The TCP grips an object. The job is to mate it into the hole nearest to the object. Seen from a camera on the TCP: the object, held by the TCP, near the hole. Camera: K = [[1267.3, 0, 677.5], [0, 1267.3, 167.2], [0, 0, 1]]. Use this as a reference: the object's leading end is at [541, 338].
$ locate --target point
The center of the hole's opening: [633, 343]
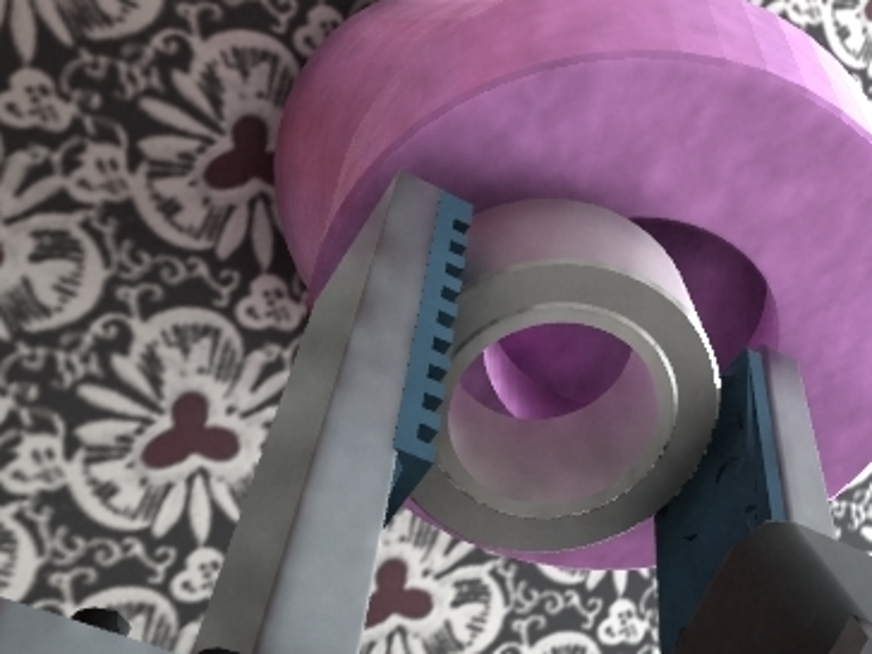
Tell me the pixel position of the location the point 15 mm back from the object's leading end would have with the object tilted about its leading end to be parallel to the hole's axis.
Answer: [541, 413]

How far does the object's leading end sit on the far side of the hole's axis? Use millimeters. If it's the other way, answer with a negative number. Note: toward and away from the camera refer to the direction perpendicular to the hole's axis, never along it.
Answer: -5.1

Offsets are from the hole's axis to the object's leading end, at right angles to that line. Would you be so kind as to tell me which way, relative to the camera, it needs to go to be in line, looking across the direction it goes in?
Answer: Away from the camera

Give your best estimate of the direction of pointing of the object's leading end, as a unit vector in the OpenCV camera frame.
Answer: [-0.18, -0.36, 0.92]

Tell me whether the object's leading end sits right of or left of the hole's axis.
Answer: Left

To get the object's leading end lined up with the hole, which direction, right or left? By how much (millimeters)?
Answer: Right, 12.0 mm

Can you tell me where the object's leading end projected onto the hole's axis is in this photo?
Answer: [635, 363]

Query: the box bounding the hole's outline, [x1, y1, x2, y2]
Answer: [483, 217, 779, 457]

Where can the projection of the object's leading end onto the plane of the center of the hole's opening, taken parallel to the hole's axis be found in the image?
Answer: [541, 319]

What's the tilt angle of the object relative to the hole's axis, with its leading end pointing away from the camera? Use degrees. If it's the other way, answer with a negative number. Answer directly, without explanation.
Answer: 8

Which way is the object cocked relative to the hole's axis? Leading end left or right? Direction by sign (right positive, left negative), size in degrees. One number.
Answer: -5

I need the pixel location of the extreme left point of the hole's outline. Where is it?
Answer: [483, 354]
